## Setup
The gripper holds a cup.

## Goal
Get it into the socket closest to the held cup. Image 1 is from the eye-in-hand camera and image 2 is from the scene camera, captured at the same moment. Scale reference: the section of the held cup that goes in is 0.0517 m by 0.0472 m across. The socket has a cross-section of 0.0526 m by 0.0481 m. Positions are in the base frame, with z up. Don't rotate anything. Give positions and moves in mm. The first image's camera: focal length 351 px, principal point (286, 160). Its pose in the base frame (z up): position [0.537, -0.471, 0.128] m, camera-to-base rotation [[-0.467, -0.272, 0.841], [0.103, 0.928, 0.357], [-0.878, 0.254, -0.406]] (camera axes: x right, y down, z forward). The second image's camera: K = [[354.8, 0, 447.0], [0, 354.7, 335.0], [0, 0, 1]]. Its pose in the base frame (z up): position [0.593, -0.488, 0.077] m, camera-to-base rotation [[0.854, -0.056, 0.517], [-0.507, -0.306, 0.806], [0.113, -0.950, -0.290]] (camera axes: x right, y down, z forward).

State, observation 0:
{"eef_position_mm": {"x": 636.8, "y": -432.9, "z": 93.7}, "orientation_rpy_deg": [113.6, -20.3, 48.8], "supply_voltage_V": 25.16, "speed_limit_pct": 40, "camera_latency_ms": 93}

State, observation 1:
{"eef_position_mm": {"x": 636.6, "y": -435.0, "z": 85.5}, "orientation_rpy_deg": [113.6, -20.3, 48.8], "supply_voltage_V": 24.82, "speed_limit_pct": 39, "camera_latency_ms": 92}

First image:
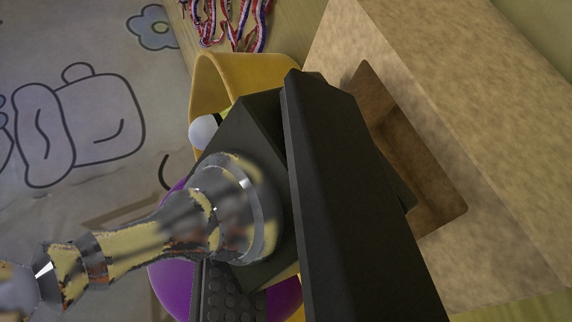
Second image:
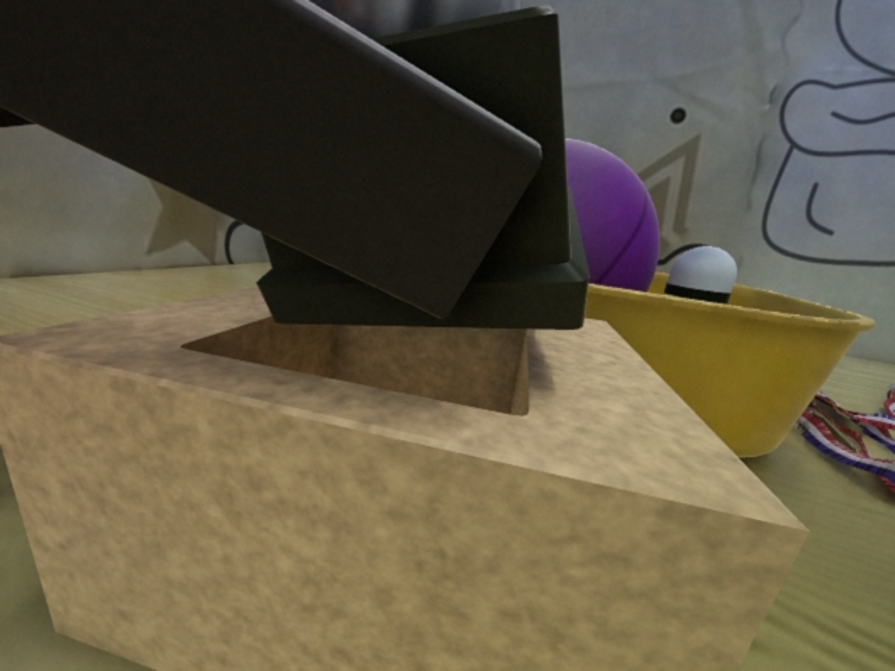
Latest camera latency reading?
92 ms

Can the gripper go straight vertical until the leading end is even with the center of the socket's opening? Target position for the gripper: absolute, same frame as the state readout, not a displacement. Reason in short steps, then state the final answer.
Now at {"x": 636.6, "y": -435.0, "z": 85.5}
Move by {"x": 0.0, "y": 0.0, "z": -14.5}
x: 636.6 + 0.0 = 636.6
y: -435.0 + 0.0 = -435.0
z: 85.5 - 14.5 = 71.0
Answer: {"x": 636.6, "y": -435.0, "z": 71.0}

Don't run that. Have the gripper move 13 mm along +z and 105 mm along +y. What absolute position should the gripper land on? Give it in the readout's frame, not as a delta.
{"x": 636.6, "y": -330.0, "z": 98.5}

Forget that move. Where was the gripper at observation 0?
{"x": 636.8, "y": -432.9, "z": 93.7}
